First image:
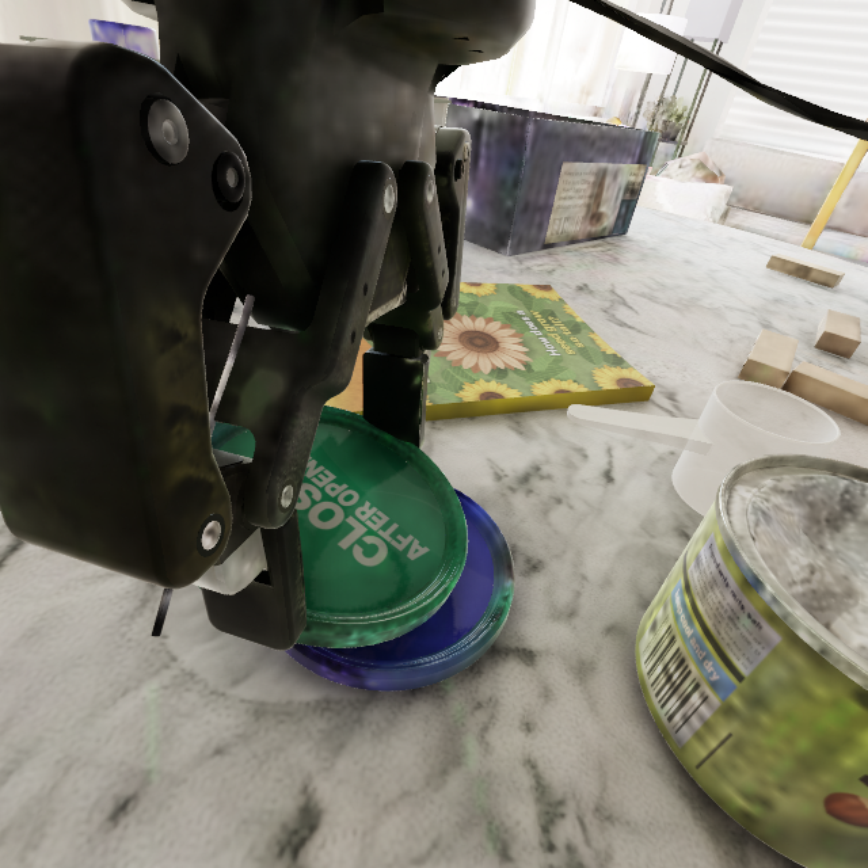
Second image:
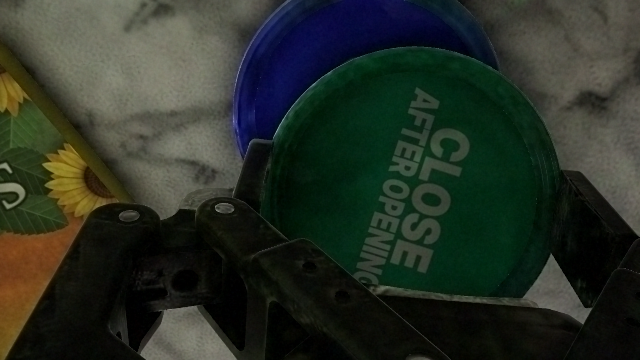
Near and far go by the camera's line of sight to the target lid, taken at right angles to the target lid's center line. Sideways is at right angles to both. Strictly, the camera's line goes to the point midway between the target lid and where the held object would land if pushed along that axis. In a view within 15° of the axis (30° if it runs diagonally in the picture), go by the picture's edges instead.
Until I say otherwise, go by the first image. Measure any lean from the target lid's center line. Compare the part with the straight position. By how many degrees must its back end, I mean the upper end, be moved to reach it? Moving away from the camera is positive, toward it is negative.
+2°

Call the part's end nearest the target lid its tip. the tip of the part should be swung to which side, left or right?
right

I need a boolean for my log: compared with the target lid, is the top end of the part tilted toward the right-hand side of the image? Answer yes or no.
yes

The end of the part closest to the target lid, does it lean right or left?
It leans left.

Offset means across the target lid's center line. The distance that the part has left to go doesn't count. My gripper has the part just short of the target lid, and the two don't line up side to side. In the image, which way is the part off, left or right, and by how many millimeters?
Left, 20 mm

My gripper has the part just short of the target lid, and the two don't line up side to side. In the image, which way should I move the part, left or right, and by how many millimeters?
Right, 20 mm

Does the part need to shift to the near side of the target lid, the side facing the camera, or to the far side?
far

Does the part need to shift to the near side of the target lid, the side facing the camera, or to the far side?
far

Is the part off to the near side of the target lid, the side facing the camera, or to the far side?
near
